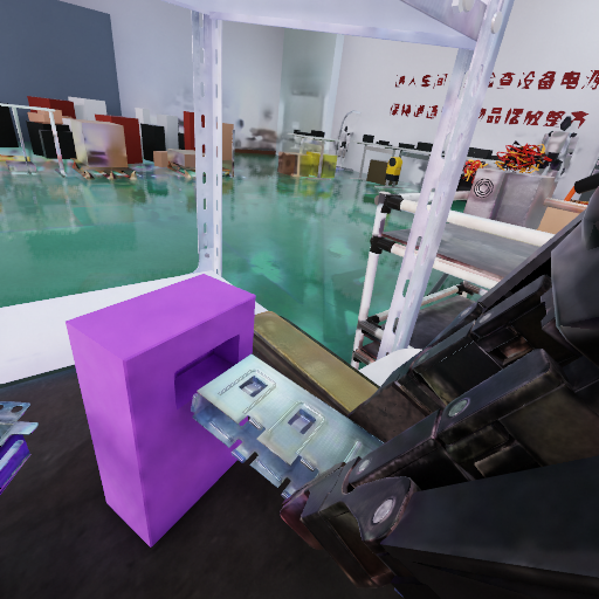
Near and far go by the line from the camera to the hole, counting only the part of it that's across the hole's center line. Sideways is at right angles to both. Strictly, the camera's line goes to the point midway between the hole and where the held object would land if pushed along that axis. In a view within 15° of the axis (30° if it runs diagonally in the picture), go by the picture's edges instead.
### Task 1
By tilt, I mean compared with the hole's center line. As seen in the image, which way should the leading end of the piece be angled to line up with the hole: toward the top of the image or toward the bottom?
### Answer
bottom
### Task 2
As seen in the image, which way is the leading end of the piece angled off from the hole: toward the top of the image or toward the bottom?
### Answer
top
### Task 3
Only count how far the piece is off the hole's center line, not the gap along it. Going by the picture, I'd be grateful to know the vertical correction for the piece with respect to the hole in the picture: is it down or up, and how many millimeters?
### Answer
Up, 2 mm
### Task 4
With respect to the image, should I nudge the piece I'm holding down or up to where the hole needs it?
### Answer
up
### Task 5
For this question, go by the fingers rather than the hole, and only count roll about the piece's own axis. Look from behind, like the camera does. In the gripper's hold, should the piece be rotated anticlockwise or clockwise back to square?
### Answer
It should be rotated anticlockwise by 3.0 degrees.
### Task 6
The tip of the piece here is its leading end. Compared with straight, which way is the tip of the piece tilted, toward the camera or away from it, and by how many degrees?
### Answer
Toward the camera, 8.2°
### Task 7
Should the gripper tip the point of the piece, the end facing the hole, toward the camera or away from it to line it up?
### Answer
Away from it
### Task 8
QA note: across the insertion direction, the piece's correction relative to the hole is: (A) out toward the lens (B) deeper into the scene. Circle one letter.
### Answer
A
